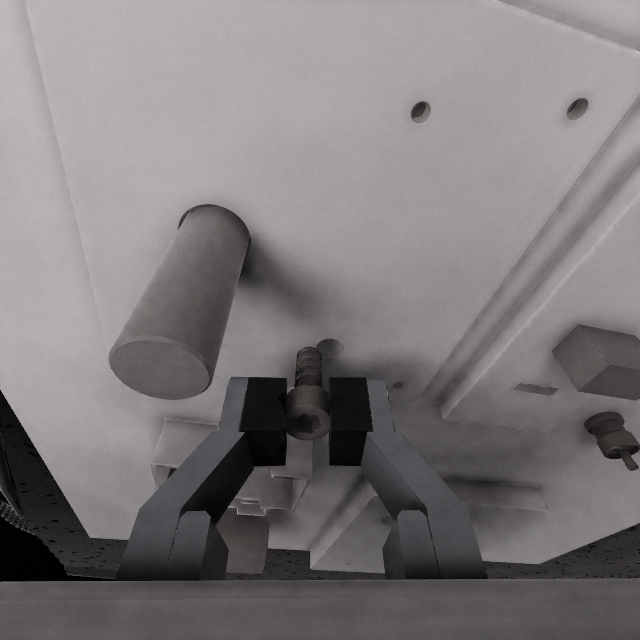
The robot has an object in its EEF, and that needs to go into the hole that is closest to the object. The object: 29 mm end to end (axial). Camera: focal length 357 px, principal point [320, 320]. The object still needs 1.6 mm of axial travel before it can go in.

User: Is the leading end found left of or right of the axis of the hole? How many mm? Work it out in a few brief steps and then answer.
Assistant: Leading end at [309, 356], hole at [330, 348]
Gap along the axis ≈ 1.6 mm
Pushed straight in, it lands at [309, 352]
Its miss has a component of 20.6 px left
Scale that way ≈ 3.09 px/mm
Offset = 20.6 / 3.09 = 6.7 mm
=> 6.7 mm left
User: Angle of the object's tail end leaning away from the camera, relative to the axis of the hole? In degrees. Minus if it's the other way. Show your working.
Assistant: If it were straight, the object would be seen about 49° from end-on
It's seen about 37° from end-on
Its tail end leans 49 - 37 = 12° closer to the camera, so its leading end points farther from the camera
=> -12
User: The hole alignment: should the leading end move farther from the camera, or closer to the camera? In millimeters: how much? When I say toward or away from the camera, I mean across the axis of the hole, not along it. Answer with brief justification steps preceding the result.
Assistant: Leading end at [309, 356], hole at [330, 348]
Gap along the axis ≈ 1.6 mm
Pushed straight in, it lands at [309, 352]
Its miss has a component of 3.6 px farther from the camera
Scale that way ≈ 2.08 px/mm
Offset = 3.6 / 2.08 = 1.7 mm
=> 1.7 mm closer
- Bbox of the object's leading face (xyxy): [296, 346, 321, 366]
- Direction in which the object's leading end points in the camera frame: [-0.01, -0.52, 0.86]
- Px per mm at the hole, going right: 3.1
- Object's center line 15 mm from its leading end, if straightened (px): [308, 395]
